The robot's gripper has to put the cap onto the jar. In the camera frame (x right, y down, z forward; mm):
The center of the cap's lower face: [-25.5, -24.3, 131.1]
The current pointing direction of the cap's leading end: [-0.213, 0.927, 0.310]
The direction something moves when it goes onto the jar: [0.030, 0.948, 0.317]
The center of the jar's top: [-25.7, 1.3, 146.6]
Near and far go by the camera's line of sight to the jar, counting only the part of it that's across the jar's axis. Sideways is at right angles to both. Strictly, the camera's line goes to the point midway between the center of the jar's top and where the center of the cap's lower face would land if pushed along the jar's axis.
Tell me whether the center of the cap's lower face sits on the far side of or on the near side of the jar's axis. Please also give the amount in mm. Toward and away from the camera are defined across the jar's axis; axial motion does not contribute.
near side, 6.7 mm
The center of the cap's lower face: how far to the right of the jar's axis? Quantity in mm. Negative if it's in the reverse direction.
-0.2
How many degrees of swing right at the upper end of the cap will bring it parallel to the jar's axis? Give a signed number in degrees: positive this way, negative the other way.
-14
